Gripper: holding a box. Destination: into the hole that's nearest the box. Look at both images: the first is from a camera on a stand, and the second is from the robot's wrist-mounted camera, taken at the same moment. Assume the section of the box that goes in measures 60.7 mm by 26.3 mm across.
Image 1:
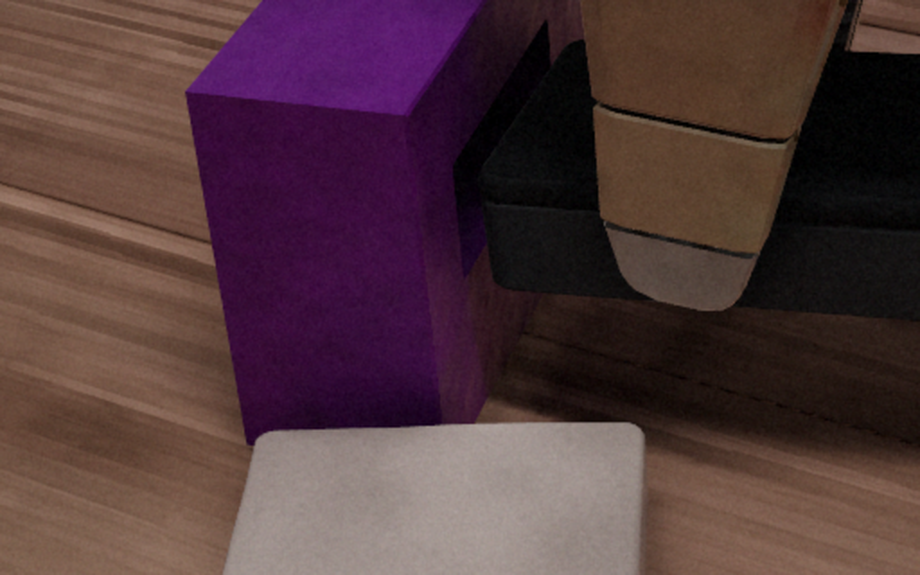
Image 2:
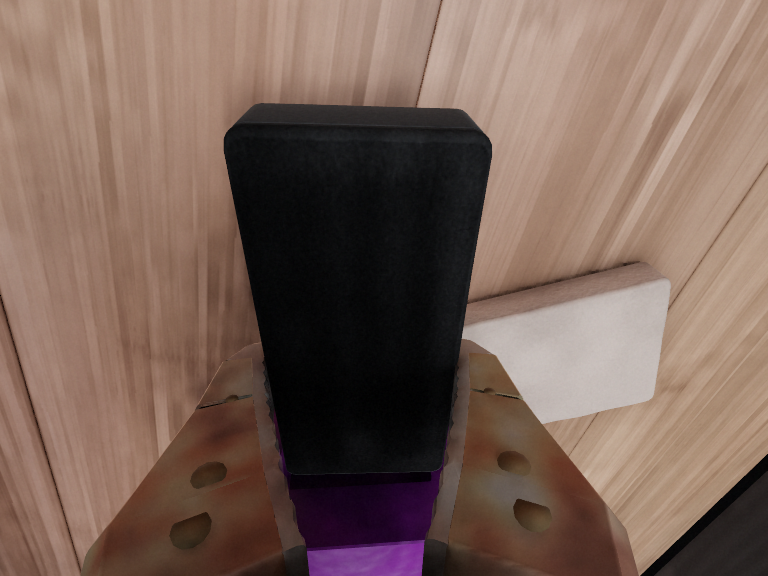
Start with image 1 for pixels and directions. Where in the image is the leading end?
[527, 158]

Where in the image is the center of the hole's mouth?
[507, 144]

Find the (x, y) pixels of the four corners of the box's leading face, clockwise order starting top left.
[563, 39], [575, 144], [488, 286], [472, 175]

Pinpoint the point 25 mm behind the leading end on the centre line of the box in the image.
[643, 166]

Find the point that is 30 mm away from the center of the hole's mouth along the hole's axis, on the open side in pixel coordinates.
[645, 160]

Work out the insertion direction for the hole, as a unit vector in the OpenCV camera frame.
[-0.94, -0.12, 0.32]

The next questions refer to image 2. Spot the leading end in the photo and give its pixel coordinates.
[365, 446]

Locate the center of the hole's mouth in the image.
[354, 455]

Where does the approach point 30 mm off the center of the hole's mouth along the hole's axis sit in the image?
[352, 405]

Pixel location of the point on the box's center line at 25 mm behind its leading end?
[365, 406]

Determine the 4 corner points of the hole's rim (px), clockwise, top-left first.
[284, 432], [422, 425], [432, 481], [275, 490]

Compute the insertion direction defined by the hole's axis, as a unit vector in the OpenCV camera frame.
[-0.01, 0.85, 0.53]

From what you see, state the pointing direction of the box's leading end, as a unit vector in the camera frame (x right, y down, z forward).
[-0.02, 0.82, 0.57]

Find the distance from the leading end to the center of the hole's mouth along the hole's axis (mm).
6.0

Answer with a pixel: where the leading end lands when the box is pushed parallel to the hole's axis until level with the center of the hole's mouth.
[365, 455]

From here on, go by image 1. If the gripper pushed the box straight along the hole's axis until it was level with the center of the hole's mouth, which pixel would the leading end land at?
[499, 155]

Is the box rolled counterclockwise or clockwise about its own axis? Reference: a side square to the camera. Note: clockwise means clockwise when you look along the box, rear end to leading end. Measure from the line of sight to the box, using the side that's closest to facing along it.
Counterclockwise

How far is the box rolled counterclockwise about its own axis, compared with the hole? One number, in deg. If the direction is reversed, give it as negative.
-2

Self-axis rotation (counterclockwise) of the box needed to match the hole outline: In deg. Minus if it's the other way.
+2

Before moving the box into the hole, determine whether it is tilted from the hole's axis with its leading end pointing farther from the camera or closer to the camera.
Farther

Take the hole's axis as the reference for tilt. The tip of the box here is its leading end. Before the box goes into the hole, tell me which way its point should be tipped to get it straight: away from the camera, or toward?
Toward

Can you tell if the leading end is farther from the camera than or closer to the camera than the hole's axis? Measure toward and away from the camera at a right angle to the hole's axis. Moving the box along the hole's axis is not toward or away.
Closer

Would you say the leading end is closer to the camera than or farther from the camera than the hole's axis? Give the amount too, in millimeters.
4.0 mm closer
